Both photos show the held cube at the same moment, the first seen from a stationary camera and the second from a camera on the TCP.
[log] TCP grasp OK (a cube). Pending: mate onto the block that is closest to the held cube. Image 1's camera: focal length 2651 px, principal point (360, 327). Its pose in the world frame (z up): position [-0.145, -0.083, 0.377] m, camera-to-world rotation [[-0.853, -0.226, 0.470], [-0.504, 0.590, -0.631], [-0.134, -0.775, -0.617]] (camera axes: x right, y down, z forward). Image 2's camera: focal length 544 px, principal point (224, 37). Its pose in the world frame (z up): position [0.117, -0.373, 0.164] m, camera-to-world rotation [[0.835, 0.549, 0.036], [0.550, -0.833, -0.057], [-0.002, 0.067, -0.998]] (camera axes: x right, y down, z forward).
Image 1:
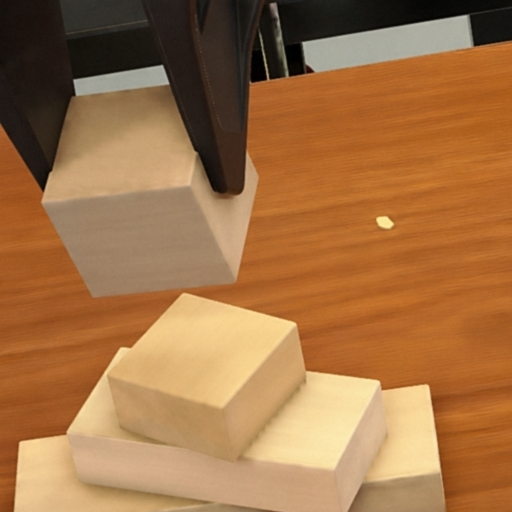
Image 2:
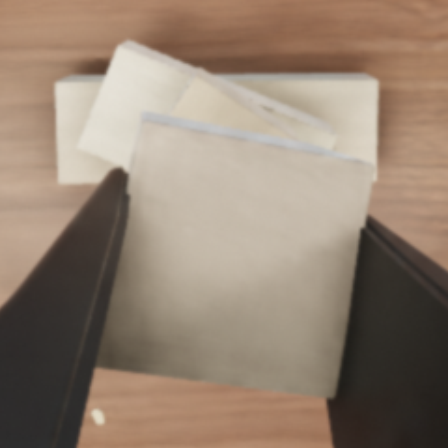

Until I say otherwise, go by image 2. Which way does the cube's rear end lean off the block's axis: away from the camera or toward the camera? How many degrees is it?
9 deg toward
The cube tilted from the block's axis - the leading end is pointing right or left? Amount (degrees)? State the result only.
8 deg left
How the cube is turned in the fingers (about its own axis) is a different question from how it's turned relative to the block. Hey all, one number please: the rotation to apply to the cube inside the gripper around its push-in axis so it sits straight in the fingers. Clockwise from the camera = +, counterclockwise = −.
-2°
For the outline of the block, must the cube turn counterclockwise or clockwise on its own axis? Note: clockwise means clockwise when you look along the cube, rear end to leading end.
Clockwise
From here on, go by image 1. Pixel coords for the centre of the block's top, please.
(201, 347)
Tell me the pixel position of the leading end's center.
(176, 237)
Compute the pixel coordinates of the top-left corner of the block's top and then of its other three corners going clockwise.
(182, 290), (298, 321), (221, 408), (103, 374)
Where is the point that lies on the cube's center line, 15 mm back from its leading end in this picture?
(151, 185)
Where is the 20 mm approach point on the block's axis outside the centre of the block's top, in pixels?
(184, 270)
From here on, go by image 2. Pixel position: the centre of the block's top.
(213, 163)
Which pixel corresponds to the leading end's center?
(209, 209)
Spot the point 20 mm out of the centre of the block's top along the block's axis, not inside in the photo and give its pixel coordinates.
(211, 195)
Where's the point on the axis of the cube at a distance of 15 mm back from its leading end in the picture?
(223, 233)
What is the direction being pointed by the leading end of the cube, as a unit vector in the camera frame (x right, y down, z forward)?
[-0.16, 0.08, 0.98]
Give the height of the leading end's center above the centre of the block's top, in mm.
28.5
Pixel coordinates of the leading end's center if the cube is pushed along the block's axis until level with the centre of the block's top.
(213, 160)
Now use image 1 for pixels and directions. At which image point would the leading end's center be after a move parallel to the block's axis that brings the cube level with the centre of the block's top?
(201, 349)
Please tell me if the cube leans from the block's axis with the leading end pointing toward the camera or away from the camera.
Away
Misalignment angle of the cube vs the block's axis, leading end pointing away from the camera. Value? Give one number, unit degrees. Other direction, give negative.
+7
